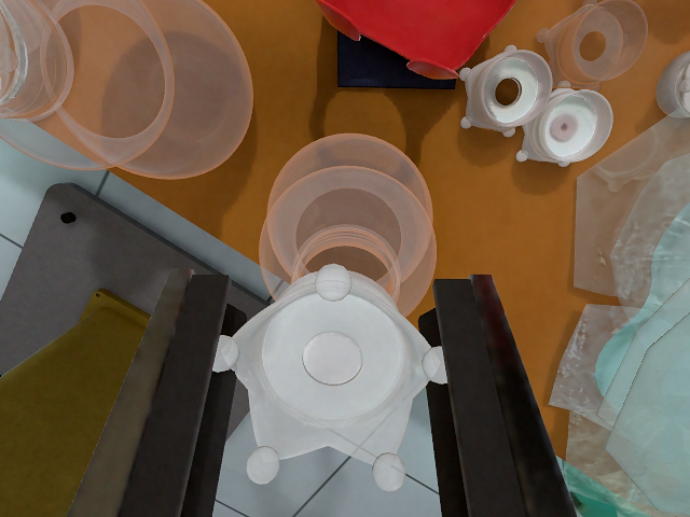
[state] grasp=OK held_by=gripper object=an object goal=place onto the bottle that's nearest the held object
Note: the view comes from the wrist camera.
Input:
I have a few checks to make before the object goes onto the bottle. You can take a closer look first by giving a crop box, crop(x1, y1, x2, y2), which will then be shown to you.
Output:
crop(160, 167, 510, 517)
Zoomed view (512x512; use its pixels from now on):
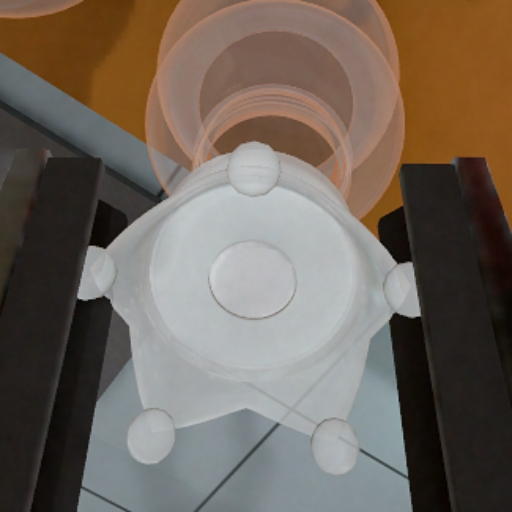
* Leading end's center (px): [256, 244]
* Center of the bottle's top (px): [270, 181]
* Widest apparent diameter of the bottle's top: 158 px
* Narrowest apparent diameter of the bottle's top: 142 px
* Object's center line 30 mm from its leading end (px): [246, 333]
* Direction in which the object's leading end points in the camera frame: [0.02, -0.22, 0.98]
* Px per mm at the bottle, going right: 4.3
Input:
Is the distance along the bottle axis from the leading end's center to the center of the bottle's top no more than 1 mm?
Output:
No
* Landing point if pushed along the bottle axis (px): [261, 196]
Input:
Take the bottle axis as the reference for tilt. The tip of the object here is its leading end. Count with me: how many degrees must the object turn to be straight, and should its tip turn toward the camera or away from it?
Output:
6.5 degrees, toward the camera.
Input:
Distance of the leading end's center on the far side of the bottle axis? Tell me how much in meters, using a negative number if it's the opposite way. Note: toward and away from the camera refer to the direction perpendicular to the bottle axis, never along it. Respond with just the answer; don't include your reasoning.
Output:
+0.004
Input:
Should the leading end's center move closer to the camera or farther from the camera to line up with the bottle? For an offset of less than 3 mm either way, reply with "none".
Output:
Closer
